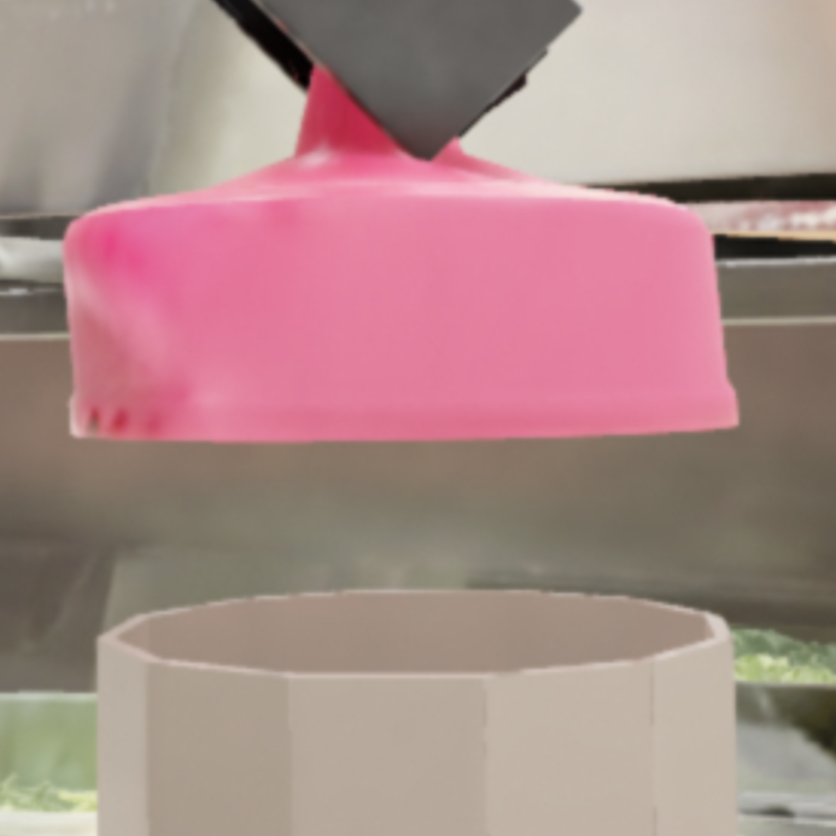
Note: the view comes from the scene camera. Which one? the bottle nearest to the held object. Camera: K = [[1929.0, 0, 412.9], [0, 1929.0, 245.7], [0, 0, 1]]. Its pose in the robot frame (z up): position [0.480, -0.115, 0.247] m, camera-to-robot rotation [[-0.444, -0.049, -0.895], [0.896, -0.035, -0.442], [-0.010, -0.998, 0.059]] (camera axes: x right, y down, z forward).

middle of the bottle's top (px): [417, 625]
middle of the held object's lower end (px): [404, 427]
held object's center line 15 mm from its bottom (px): [402, 266]
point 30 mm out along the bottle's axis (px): [413, 281]
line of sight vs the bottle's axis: 82°
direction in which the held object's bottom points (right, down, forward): [0.02, 1.00, -0.06]
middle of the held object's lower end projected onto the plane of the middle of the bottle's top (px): [406, 611]
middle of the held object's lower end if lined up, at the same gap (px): [415, 431]
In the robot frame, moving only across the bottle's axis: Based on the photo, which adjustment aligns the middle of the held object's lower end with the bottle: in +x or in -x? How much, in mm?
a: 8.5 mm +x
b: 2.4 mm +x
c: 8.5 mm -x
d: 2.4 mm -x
a
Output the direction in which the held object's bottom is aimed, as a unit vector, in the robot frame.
[0.00, 0.01, -1.00]
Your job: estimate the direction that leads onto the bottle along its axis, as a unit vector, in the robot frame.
[0.00, 0.00, -1.00]
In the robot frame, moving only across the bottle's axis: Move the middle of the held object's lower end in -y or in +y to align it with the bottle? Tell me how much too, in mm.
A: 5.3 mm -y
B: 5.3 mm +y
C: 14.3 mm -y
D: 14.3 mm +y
B
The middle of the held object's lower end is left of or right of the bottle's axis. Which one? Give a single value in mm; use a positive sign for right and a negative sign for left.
-0.9
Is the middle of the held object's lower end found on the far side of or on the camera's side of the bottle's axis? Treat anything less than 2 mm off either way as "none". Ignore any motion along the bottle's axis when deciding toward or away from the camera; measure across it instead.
far side
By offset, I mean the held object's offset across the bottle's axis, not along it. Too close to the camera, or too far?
Too far.
